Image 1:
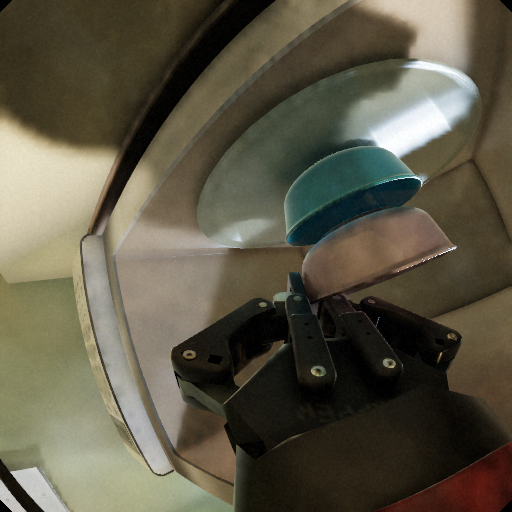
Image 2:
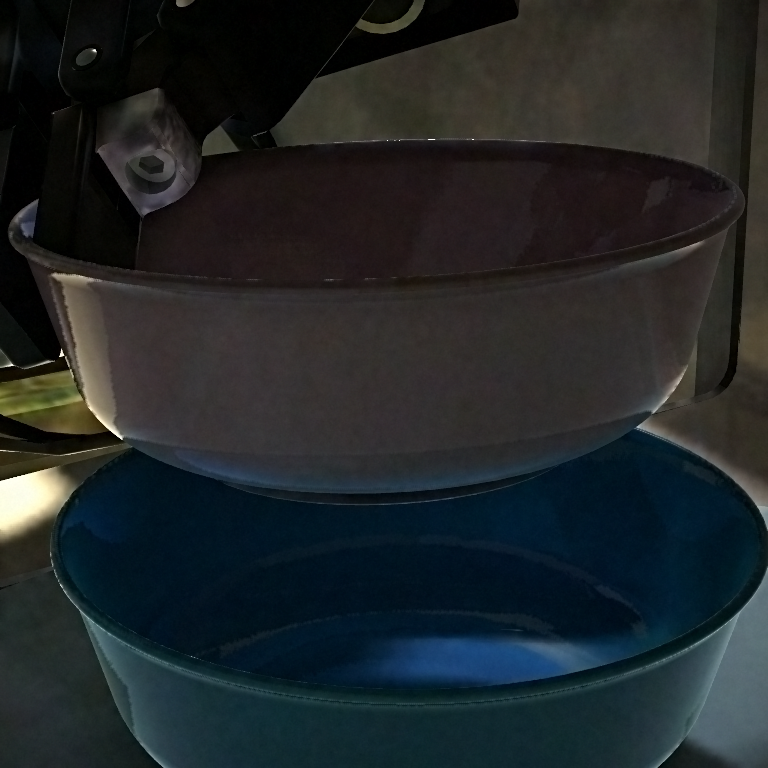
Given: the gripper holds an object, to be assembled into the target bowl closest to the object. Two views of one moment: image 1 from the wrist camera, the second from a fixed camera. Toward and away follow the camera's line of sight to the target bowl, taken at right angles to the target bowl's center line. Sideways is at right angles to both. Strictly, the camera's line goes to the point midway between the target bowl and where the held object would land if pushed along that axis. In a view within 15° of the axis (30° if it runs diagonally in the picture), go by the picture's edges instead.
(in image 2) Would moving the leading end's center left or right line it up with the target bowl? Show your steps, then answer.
Leading end at (385, 439), target bowl at (408, 519)
Gap along the axis ≈ 10.9 mm
Pushed straight in, it lands at (385, 500)
Its miss has a component of 22.4 px left
Scale that way ≈ 6.04 px/mm
Offset = 22.4 / 6.04 = 3.7 mm
=> Right
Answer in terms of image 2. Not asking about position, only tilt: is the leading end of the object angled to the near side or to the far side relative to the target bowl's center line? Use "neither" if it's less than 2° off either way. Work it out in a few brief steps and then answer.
Leading end at (385, 439)
30 mm back along its center line: (378, 262)
If it were straight, that would be at (386, 266)
The difference has a component of 3.9 px to the far side
At about 1.81 px/mm, that's 3.9 / 1.81 = 2.2 mm
Its tail end leans asin(2.2 / 30) = 4° that way, so its leading end points to the near side
=> Near side
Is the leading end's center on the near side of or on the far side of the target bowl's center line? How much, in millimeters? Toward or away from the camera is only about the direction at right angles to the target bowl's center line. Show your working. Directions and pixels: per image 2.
Image 2: leading end at (385, 439), target bowl at (408, 519)
Image 1: leading end at (360, 228), target bowl at (356, 216)
Let g be the gap along the axis, d the offset away from image 2's camera, and s the offset to the right in image 2
s ≈ -3.7 mm
In image 2 it looks 13.1 mm out along the axis: 0.91 g + 0.41 d = 13.1
In image 1 it looks 8.8 mm out along the axis: 0.98 g - 0.2 d + 0.07 s = 8.8
Solving: g = 10.8 mm, d = 7.9 mm
=> Far side, 7.9 mm
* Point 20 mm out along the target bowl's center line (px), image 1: (366, 240)
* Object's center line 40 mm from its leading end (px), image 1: (380, 280)
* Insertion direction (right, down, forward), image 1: [-0.32, -0.92, 0.22]
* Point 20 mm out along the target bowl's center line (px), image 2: (408, 405)
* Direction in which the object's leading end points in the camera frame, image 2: [0.04, 0.96, 0.28]
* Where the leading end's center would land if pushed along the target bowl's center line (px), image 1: (354, 214)
